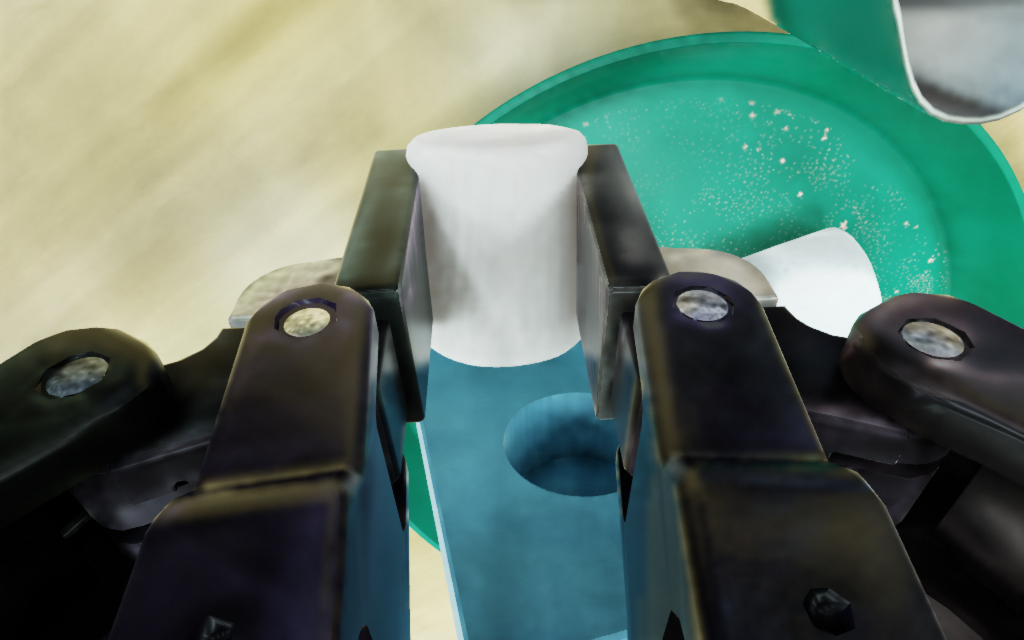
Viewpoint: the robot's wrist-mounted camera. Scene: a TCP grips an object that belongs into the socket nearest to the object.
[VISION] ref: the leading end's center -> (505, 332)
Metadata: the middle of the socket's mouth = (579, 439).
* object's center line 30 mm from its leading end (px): (497, 150)
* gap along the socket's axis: 31.1 mm
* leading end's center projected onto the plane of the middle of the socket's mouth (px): (511, 468)
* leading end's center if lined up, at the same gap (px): (583, 306)

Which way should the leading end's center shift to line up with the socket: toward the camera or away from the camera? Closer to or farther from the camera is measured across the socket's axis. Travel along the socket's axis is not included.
away

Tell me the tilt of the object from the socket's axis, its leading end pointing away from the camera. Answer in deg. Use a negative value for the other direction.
-5

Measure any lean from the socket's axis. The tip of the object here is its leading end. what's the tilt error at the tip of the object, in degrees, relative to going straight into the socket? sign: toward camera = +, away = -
+5°
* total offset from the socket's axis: 16.1 mm
